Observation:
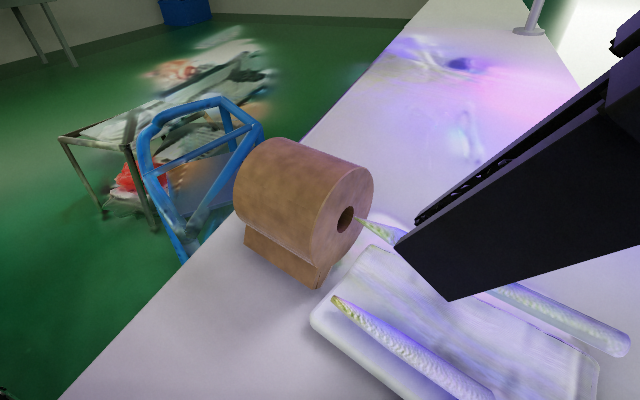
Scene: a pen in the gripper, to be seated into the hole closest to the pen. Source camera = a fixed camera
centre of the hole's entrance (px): (345, 219)
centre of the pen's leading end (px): (354, 217)
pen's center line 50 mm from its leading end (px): (463, 270)
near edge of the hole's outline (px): (339, 217)
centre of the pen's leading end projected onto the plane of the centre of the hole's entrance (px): (352, 216)
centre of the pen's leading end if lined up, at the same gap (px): (347, 220)

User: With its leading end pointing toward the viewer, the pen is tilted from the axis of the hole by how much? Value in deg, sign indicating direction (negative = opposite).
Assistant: 1.5

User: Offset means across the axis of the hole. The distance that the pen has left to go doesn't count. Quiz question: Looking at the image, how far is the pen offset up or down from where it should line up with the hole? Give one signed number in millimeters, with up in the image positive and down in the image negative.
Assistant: +3 mm

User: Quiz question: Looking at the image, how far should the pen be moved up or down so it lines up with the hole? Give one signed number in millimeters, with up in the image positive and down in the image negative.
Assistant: -3 mm

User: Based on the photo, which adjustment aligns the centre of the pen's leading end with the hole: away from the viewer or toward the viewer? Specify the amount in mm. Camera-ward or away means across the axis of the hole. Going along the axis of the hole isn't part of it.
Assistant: toward, 6 mm

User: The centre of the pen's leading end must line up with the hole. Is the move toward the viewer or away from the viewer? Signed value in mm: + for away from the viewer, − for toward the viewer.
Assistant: -6
